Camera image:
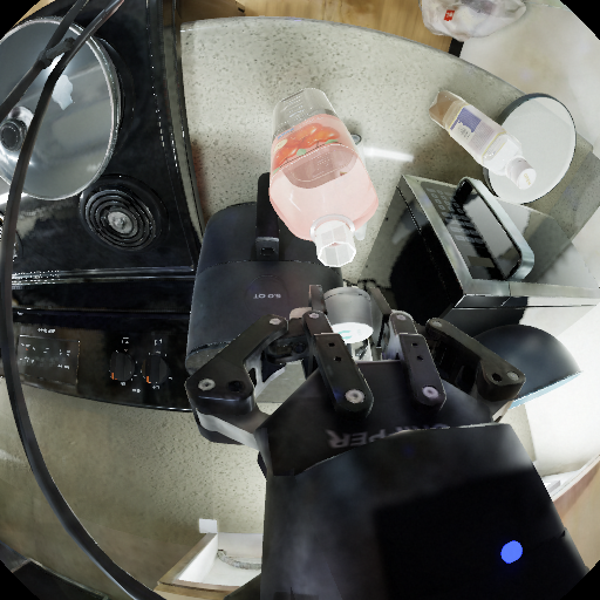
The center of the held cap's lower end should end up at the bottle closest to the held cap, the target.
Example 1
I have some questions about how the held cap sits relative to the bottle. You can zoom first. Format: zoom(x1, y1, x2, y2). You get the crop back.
zoom(250, 220, 410, 380)
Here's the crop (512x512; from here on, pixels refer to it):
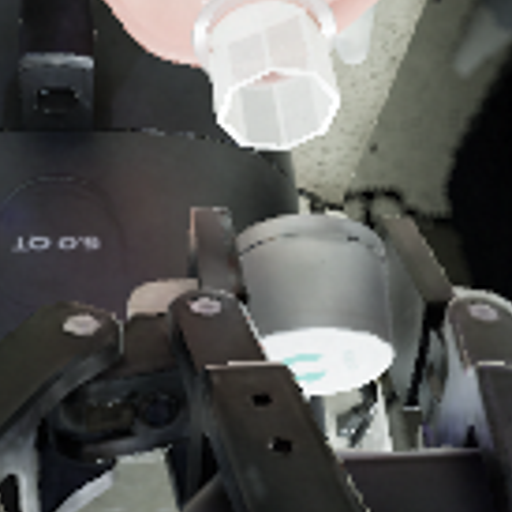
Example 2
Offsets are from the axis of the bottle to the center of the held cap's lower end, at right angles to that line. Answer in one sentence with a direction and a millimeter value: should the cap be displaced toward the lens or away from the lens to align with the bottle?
It should be displaced 7.0 mm toward the lens.
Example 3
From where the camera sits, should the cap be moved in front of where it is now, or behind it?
in front
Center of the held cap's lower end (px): (304, 257)
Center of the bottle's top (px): (278, 110)
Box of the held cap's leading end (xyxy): [224, 211, 383, 296]
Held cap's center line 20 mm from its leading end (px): (312, 351)
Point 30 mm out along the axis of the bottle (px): (300, 228)
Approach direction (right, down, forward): [-0.06, -0.83, 0.55]
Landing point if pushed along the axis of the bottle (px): (281, 131)
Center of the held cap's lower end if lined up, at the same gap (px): (301, 237)
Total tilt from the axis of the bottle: 4°
